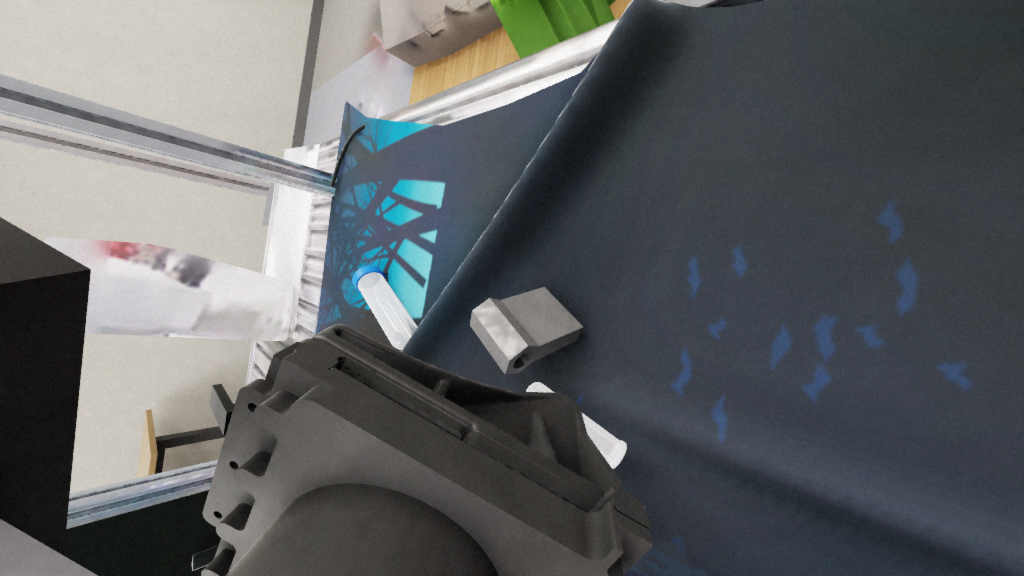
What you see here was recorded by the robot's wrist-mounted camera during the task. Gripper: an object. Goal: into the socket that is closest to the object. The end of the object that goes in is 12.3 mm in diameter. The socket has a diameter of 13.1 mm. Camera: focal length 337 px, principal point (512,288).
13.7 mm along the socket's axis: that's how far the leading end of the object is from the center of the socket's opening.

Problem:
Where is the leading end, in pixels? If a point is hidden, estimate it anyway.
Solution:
(527,387)
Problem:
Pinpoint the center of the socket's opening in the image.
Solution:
(523,360)
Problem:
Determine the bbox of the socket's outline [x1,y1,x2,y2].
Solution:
[513, 351, 532, 368]
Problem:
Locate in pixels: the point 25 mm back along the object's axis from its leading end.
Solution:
(568,418)
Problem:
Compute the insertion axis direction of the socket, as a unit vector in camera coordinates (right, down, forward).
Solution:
[-0.56, -0.63, 0.55]
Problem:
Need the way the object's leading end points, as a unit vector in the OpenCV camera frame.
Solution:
[-0.81, -0.54, 0.23]
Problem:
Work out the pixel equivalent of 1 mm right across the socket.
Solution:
1.8
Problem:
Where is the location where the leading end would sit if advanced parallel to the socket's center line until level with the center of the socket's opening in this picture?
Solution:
(513,367)
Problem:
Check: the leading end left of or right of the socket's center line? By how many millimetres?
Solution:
6.8 mm left
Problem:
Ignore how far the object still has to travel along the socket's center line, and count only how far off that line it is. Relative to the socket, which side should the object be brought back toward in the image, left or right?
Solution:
Right
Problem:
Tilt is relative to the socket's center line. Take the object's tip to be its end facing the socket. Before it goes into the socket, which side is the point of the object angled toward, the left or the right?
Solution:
It's angled toward the left.
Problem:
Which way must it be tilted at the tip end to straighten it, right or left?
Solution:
right
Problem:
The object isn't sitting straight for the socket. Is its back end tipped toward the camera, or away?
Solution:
Away
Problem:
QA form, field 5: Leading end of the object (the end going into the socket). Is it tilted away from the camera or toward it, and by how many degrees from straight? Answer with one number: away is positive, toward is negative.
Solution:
-17°
